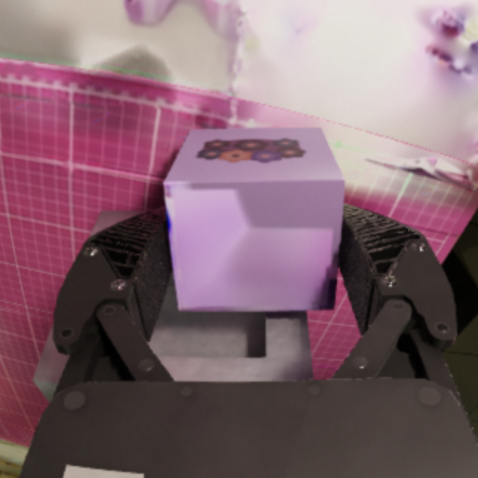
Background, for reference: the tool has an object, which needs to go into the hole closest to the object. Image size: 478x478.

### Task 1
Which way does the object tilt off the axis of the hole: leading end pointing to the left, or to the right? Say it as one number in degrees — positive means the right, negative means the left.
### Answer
-1

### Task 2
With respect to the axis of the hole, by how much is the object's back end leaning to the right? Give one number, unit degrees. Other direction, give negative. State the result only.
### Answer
+1

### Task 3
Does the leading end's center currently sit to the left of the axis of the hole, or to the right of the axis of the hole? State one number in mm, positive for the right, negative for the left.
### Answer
+33

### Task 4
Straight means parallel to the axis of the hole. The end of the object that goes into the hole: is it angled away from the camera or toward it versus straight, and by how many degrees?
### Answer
Toward the camera, 9°

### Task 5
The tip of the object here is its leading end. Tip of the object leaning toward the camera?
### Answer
Yes

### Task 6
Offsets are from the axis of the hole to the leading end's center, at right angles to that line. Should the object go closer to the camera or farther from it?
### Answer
Closer

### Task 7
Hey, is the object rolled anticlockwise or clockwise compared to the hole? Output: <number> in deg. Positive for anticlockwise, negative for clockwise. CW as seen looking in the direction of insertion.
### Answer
0

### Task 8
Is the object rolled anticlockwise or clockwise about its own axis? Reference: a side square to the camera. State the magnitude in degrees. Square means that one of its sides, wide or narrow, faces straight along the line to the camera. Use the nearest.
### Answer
clockwise, 1 deg
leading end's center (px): [256, 269]
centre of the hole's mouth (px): [190, 297]
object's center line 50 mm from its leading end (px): [253, 173]
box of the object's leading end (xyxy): [178, 234, 334, 313]
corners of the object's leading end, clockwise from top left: [196, 236], [317, 234], [334, 310], [178, 313]
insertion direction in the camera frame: [-0.02, 0.79, 0.62]
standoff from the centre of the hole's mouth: 8 mm
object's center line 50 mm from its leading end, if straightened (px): [254, 181]
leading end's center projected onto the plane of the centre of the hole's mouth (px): [256, 280]
